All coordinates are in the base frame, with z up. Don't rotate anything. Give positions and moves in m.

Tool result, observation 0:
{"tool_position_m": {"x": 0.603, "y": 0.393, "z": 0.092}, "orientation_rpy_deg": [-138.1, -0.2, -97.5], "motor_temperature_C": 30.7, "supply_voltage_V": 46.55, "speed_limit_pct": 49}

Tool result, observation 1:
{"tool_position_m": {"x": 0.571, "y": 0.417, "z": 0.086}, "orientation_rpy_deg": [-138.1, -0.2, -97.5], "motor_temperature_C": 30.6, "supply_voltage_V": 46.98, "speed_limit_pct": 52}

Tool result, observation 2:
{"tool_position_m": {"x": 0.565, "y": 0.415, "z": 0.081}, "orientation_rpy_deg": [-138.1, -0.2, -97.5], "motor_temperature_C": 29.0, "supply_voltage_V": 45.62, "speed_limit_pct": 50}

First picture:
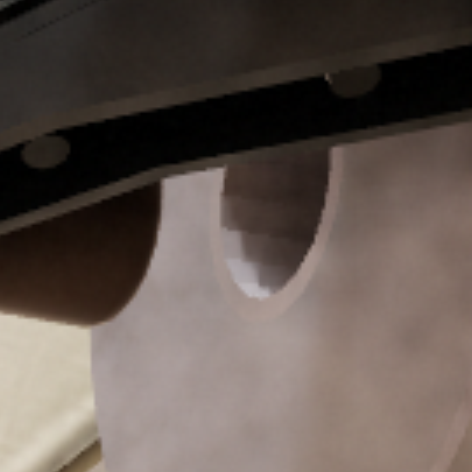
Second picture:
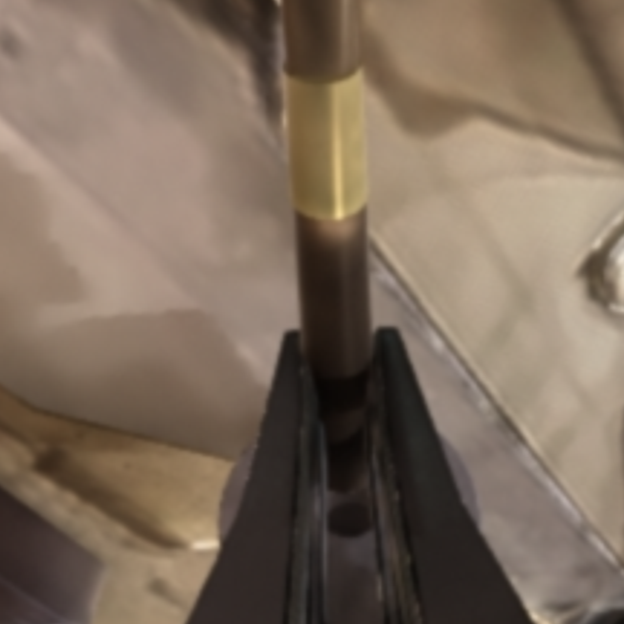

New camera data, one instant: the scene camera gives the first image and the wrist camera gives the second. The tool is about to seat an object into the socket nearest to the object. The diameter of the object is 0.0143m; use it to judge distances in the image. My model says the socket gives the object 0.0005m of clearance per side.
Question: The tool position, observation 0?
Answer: {"x": 0.603, "y": 0.393, "z": 0.092}
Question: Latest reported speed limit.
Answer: 50%
